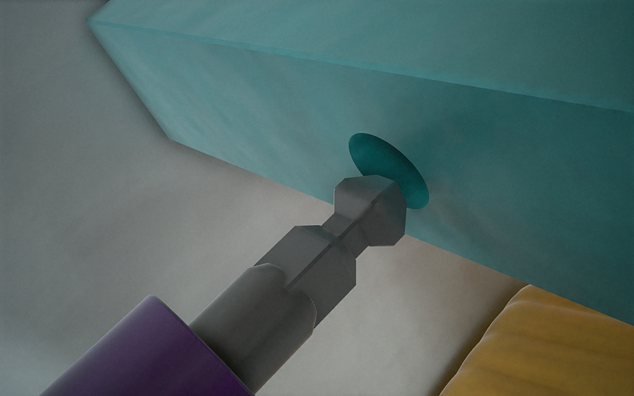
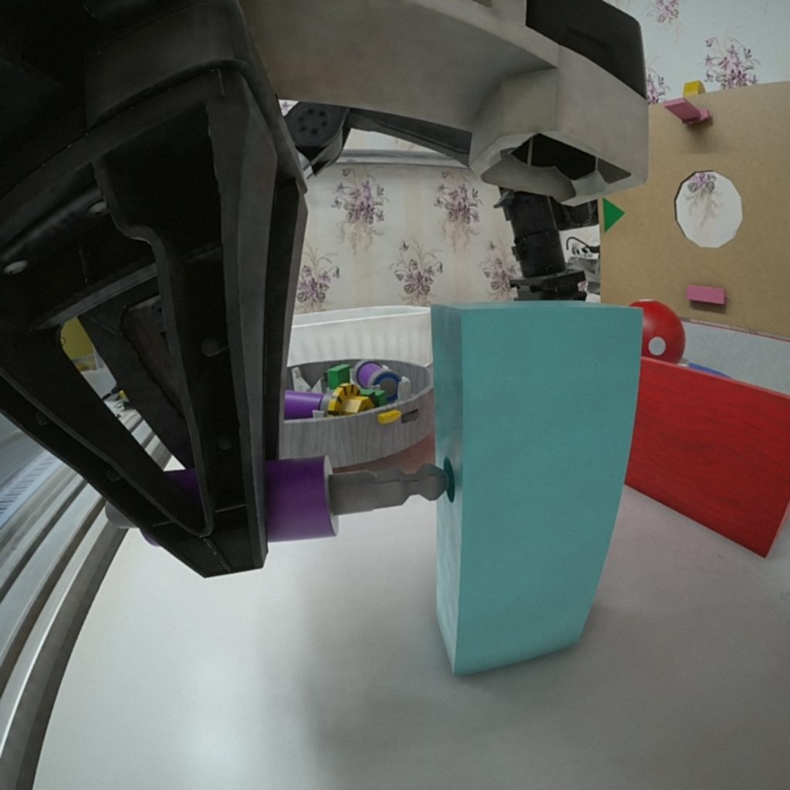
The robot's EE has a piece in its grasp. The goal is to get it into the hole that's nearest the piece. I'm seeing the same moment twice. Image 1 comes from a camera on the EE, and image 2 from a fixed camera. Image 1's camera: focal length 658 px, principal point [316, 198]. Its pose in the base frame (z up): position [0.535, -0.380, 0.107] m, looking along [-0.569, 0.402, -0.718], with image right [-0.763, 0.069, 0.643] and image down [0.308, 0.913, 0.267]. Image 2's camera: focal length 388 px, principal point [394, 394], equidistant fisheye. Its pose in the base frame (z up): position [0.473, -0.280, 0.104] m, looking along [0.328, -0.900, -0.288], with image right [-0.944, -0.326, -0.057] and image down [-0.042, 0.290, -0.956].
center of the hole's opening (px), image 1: [387, 172]
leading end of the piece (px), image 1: [393, 187]
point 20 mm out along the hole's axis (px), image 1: [256, 311]
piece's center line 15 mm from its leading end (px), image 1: [293, 287]
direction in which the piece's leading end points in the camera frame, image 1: [0.69, -0.66, 0.31]
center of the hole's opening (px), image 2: [448, 479]
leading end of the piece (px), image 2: [446, 479]
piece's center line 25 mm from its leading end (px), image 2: [331, 495]
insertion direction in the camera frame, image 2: [0.99, -0.09, 0.10]
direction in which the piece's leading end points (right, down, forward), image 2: [0.99, -0.13, 0.08]
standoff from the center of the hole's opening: 0.8 mm
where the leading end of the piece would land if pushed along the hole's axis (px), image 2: [450, 478]
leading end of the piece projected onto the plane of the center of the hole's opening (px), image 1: [397, 182]
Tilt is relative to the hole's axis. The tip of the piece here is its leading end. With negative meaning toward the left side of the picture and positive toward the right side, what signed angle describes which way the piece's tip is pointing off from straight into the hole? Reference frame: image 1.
+2°
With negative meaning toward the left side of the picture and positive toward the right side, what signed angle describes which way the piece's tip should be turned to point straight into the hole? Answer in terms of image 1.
-2°
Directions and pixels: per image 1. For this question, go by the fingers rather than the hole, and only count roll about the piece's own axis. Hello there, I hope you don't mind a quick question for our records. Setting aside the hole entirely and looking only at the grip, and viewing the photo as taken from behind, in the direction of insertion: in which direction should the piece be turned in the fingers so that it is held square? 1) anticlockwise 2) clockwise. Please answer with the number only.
2
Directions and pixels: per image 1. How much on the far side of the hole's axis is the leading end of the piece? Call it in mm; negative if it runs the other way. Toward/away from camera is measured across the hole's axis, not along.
+0.3
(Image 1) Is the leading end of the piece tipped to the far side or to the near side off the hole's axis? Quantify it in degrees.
near side, 1°
